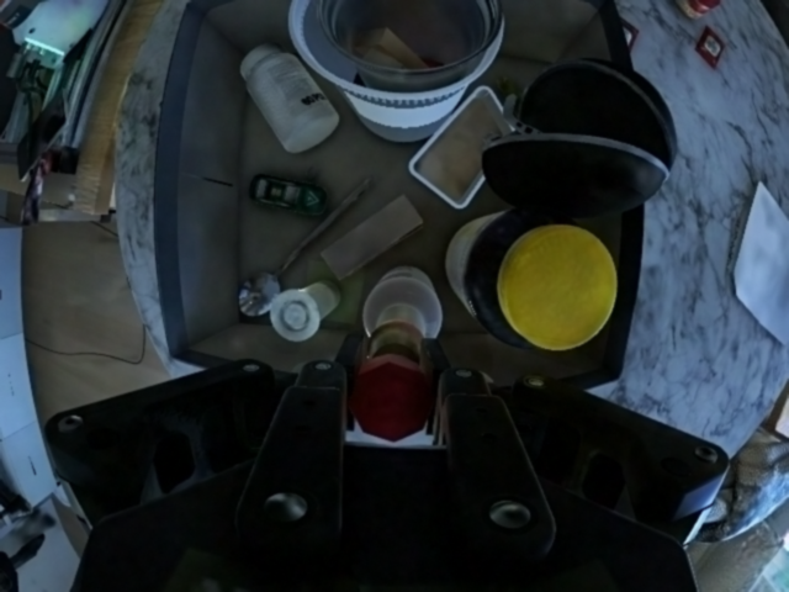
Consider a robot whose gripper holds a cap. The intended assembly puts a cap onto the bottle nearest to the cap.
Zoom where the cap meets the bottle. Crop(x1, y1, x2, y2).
crop(340, 310, 470, 440)
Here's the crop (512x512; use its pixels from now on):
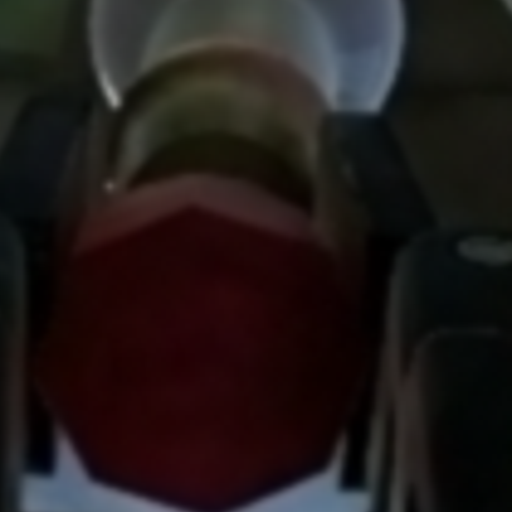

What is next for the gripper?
Swing the cap's rear end 3.1° left and 9.3° farther from the camera, pivoting on its leading end. Then slide it straight on.

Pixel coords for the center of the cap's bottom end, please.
[201, 314]

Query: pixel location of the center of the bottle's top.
[216, 221]

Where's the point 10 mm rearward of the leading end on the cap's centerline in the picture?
[202, 350]

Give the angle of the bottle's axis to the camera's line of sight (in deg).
20.8

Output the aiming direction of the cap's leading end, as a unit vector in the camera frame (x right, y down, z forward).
[-0.02, -0.01, 1.00]

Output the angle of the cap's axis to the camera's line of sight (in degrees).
15.6

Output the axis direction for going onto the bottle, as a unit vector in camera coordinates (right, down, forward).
[0.06, -0.16, 0.99]

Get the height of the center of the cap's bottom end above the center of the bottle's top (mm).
20.7

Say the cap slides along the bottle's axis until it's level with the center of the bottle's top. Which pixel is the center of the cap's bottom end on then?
[215, 226]

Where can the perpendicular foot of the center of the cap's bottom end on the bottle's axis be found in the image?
[202, 309]
